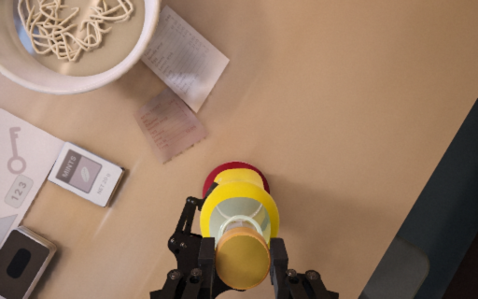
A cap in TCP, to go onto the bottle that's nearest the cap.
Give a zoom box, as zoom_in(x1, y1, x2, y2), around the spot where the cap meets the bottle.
zoom_in(190, 170, 310, 290)
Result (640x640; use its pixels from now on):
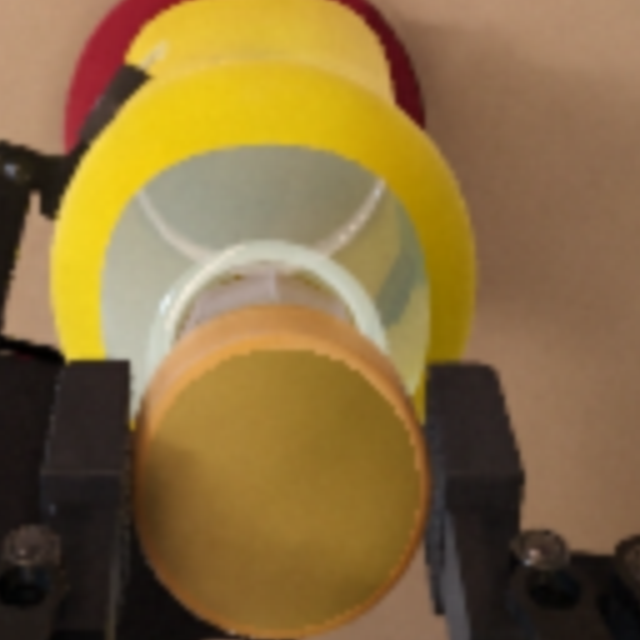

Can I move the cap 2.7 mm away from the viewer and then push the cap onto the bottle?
Not yet. Tilt the cap's tail end 6° away from the viewer, pivoting on its leading end. Then make that move, and slide it straight on.

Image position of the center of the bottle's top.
[269, 394]

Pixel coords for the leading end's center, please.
[275, 449]

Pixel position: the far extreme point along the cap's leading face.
[284, 597]

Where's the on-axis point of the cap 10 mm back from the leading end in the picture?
[279, 472]

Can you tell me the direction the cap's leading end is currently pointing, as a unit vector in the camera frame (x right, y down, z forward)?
[-0.03, 0.08, 1.00]

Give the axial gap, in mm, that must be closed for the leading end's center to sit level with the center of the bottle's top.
27.9 mm

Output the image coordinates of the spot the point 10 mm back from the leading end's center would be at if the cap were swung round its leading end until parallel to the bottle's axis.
[277, 482]

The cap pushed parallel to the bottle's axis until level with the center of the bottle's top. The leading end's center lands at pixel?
[270, 372]

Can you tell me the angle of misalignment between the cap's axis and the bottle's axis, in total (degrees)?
6
